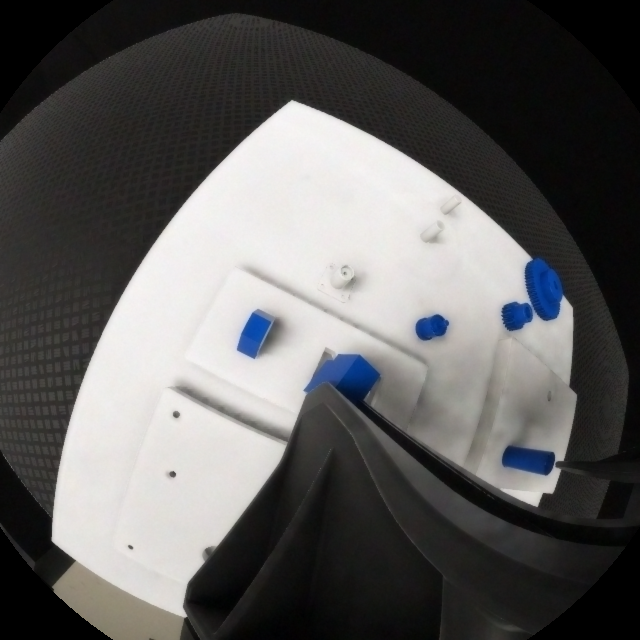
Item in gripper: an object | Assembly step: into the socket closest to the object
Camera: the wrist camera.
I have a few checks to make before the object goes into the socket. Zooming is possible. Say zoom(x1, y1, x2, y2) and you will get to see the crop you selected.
zoom(270, 330, 370, 430)
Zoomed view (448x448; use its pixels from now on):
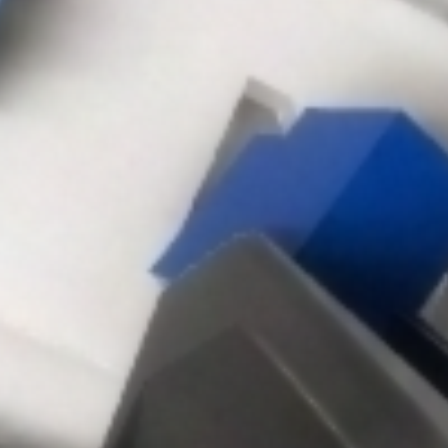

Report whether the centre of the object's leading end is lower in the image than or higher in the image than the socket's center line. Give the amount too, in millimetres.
5 mm lower

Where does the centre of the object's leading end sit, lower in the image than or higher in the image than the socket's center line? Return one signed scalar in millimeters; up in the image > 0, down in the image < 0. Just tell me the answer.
-5

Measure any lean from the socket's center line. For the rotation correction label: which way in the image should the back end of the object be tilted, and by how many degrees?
Left, 8.9°

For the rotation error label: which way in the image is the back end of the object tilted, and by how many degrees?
Right, 8.9°

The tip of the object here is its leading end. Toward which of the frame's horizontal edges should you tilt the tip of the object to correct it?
Toward the bottom edge

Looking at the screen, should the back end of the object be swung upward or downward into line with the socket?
upward
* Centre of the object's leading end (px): [233, 228]
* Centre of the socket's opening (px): [257, 177]
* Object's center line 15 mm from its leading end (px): [304, 246]
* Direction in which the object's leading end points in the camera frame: [-0.39, 0.11, 0.91]
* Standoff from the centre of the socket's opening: 9 mm
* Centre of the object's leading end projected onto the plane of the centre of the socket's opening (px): [211, 226]
